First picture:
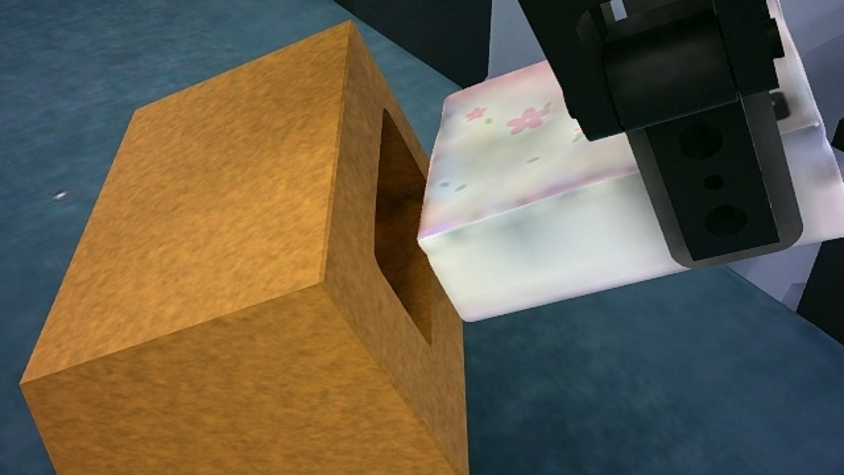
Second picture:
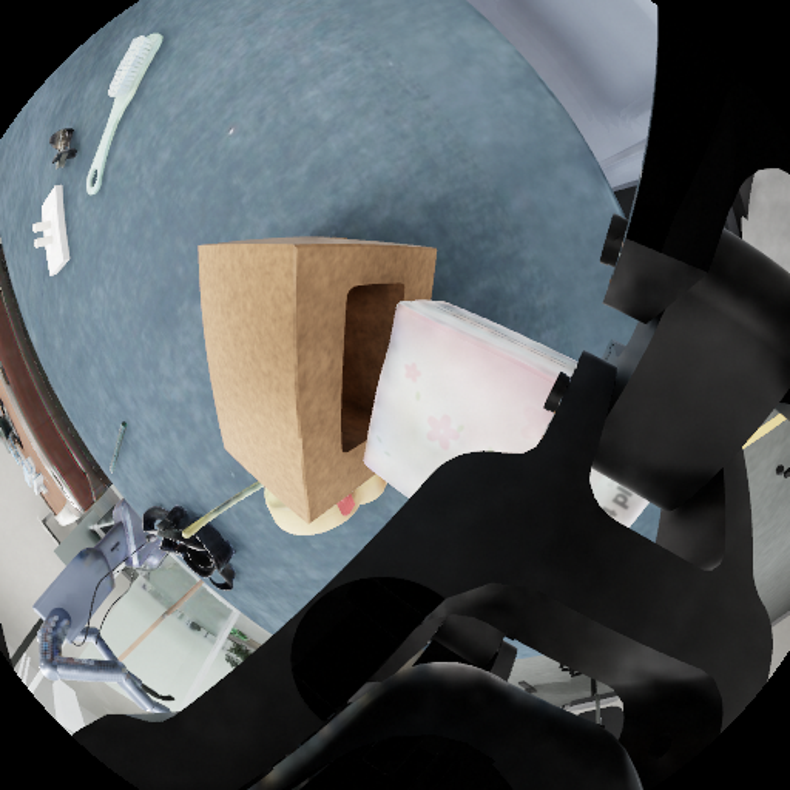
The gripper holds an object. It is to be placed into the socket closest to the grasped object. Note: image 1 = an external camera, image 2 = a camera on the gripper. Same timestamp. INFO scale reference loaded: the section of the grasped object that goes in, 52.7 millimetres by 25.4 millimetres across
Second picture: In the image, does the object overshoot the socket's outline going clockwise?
Yes.
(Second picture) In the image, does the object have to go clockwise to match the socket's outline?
No.
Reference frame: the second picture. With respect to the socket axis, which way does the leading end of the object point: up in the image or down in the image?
Up
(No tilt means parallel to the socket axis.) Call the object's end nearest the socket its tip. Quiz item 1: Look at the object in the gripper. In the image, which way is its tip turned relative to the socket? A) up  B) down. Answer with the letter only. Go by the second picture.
A
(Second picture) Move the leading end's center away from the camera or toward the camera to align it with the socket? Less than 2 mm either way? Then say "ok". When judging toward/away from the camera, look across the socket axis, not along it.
ok
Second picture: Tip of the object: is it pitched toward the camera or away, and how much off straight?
Toward, 2°
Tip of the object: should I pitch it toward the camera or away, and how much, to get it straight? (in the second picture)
Away, 2°
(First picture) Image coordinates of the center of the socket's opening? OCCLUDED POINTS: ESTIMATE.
(405, 217)
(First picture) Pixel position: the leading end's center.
(449, 202)
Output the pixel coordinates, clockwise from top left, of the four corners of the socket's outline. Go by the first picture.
(381, 100), (430, 186), (432, 350), (372, 258)
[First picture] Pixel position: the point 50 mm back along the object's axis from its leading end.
(681, 132)
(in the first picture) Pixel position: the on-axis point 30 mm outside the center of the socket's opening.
(535, 172)
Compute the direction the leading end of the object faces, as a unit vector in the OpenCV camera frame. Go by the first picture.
[-0.89, 0.25, 0.38]
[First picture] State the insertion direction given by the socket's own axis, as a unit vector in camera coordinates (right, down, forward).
[-0.91, 0.31, 0.27]
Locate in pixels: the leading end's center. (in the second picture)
(398, 381)
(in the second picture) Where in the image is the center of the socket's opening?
(372, 369)
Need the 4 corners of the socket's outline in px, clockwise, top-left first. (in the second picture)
(344, 287), (405, 280), (390, 424), (340, 457)
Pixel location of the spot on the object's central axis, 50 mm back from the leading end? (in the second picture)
(549, 469)
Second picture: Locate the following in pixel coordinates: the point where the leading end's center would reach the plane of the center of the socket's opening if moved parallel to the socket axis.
(371, 370)
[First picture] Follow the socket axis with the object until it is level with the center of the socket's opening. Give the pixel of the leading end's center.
(404, 217)
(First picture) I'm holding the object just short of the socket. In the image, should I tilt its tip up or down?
Down
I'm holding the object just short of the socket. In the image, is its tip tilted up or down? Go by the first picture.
Up
